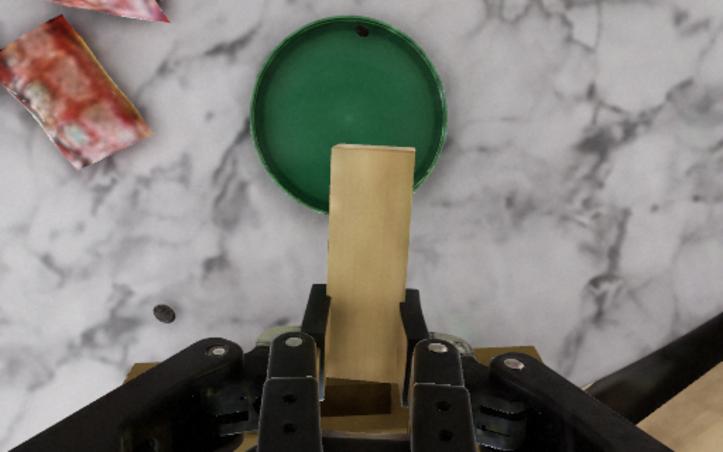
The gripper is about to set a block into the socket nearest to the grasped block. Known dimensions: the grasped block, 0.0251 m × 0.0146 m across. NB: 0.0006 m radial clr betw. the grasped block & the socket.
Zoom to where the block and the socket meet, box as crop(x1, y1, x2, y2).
crop(150, 52, 550, 452)
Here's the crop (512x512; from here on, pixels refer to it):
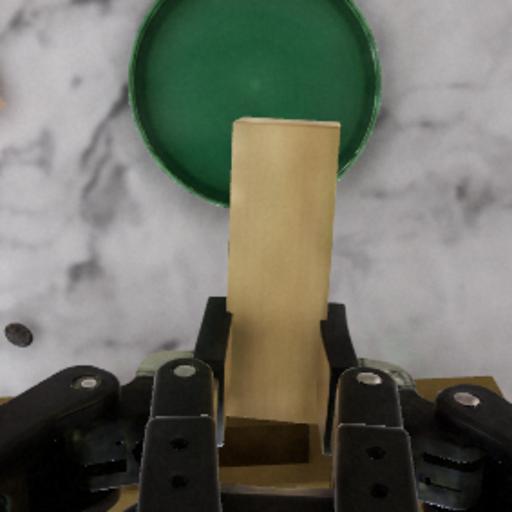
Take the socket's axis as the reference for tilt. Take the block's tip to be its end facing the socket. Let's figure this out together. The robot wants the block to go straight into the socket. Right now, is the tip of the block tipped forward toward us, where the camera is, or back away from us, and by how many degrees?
Forward toward us, 9 degrees.
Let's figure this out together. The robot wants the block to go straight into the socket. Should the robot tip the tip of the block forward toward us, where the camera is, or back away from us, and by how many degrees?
Back away from us, 9 degrees.
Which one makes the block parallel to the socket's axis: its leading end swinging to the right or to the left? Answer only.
right
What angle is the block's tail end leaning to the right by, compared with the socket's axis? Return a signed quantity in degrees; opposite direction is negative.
5
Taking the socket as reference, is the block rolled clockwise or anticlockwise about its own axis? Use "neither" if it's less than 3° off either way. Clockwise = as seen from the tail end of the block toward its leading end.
clockwise
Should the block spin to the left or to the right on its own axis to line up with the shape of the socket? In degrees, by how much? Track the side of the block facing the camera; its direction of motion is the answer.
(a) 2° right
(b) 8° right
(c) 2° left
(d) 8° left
b
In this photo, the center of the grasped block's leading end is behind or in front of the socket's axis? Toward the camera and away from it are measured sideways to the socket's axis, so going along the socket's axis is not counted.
behind
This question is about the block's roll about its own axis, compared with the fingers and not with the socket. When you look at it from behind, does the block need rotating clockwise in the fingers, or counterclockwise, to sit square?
counterclockwise
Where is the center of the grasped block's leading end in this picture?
(273, 407)
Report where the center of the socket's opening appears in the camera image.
(262, 444)
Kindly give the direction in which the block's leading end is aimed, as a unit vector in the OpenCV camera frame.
[-0.05, 0.97, 0.22]
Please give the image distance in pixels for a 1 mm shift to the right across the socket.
3.7
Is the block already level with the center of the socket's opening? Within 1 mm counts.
no
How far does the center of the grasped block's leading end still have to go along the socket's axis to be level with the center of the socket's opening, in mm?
10.1 mm
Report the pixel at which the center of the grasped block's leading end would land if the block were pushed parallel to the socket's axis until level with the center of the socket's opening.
(274, 438)
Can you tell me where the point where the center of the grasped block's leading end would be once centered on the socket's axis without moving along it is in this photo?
(260, 414)
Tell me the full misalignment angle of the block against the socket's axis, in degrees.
10°
